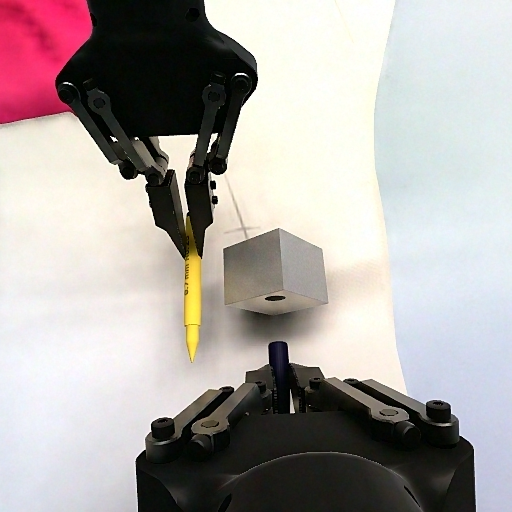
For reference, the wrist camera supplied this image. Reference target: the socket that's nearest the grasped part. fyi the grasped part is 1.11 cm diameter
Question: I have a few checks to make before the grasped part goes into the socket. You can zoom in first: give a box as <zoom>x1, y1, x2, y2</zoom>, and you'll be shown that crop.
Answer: <zoom>170, 290, 340, 460</zoom>
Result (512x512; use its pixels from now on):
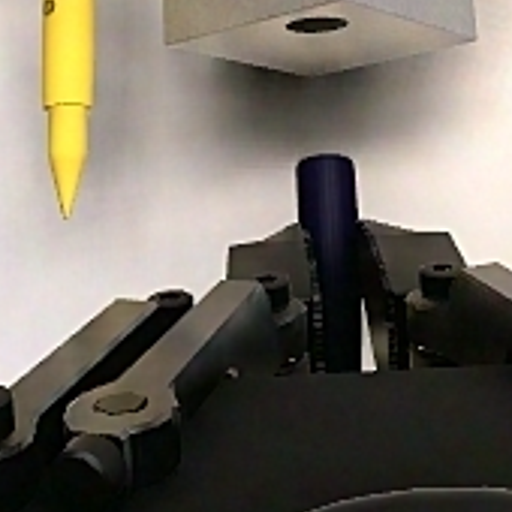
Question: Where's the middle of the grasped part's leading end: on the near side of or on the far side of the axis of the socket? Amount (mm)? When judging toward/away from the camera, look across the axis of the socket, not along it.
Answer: Hard to tell from this view: probably between 0.0 mm and 11.0 mm to the far side. I'd look again from closer, or from another side.
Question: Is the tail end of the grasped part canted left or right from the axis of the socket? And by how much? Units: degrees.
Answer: 0 degrees
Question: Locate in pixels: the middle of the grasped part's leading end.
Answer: (324,162)
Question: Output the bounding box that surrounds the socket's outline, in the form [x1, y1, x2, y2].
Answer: [285, 16, 348, 32]
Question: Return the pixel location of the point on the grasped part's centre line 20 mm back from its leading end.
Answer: (331,272)
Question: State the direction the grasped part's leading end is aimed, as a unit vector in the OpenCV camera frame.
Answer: [-0.04, -0.87, 0.49]
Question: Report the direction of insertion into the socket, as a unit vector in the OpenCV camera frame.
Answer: [-0.05, -0.94, 0.35]
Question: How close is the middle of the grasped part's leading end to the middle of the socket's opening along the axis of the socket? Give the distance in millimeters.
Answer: 25.5 mm
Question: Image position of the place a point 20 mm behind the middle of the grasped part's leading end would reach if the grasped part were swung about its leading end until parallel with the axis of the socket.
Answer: (332,274)
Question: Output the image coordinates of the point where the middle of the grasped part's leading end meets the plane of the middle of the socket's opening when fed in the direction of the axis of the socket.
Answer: (315,29)
